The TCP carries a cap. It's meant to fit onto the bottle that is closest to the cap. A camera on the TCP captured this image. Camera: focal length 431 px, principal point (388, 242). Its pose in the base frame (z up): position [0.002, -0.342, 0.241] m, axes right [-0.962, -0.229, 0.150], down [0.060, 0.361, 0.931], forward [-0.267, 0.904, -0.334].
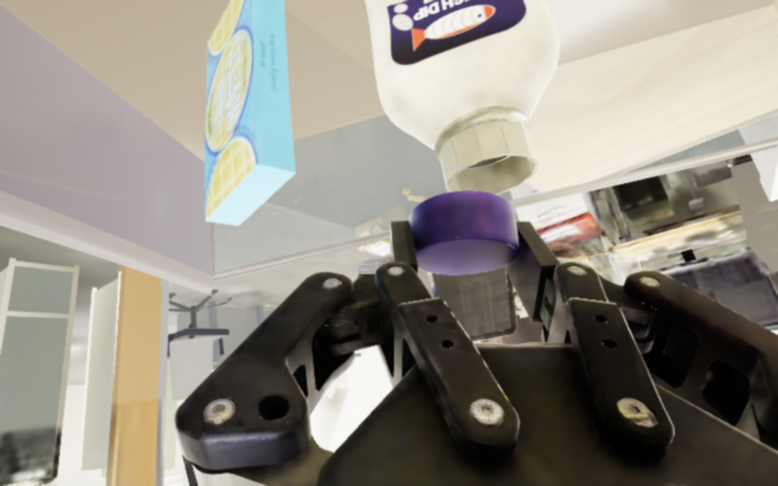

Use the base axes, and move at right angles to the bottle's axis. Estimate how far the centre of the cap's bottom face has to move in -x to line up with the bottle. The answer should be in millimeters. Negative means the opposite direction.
14.2
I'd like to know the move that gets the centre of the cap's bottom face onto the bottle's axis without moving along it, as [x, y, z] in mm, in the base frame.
[-14.2, -5.6, 0.0]
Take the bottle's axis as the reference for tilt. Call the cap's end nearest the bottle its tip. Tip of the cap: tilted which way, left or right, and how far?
7.1° to the right
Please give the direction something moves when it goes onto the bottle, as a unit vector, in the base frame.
[0.00, 0.00, -1.00]
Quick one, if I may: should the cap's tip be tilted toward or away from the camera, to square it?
Toward
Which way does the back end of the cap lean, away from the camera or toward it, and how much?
Toward the camera, 4.2 degrees.
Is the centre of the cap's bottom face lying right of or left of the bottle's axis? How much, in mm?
Left, 15.1 mm
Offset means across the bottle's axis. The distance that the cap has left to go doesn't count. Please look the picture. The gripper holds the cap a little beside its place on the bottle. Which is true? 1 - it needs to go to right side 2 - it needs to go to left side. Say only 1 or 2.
1
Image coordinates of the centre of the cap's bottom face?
(459, 215)
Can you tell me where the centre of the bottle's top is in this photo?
(491, 178)
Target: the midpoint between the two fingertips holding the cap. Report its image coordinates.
(457, 242)
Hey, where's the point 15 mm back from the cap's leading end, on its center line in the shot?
(462, 252)
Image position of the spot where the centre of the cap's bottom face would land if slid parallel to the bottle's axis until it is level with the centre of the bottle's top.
(453, 186)
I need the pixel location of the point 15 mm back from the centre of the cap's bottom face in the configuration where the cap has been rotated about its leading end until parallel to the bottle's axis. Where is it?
(468, 252)
